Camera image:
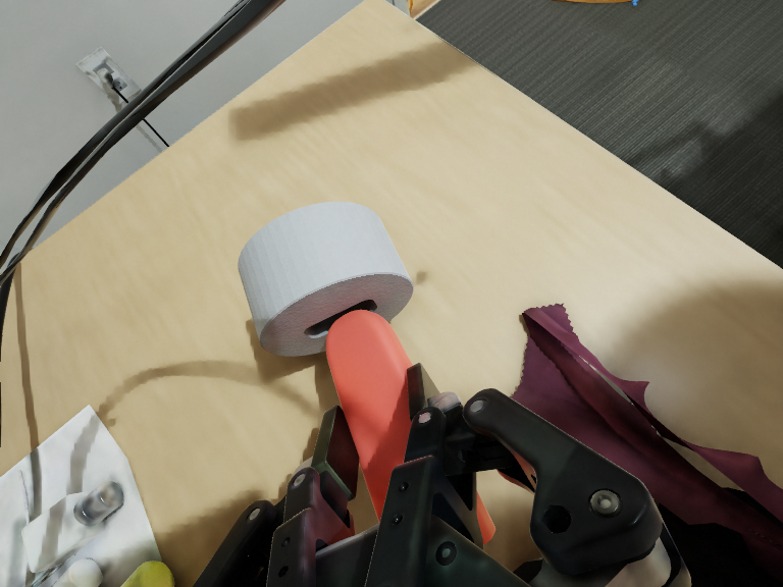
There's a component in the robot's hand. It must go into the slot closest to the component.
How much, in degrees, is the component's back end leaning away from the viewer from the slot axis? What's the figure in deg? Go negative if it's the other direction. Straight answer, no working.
0
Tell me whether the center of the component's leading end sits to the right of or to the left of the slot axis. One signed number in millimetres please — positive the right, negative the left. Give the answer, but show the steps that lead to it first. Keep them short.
Leading end at x=349, y=317, slot at x=341, y=319
Gap along the axis ≈ 0.5 mm
Pushed straight in, it lands at x=348, y=316
Its miss has a component of 7.9 px to the right
Scale that way ≈ 1.99 px/mm
Offset = 7.9 / 1.99 = 4.0 mm
Final answer: 4.0
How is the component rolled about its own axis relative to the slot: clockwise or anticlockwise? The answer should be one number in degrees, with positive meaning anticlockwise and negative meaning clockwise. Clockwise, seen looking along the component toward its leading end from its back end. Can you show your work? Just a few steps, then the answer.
Across its leading end, its midline runs from x=335, y=326 to x=363, y=308
Matched to the slot, that would run from x=332, y=325 to x=365, y=309
So it's rolled about 16° anticlockwise
Final answer: 16
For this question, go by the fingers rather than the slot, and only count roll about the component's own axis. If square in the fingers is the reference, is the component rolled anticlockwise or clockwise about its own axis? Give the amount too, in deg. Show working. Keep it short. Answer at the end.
Across its leading end, its midline runs from x=335, y=326 to x=363, y=308
Square in the fingers, that would run from x=333, y=325 to x=364, y=308
So it's rolled about 7° anticlockwise
Final answer: anticlockwise, 7 deg
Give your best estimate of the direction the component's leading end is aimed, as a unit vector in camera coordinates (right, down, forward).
[-0.40, -0.84, 0.38]
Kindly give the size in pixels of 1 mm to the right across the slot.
2.0
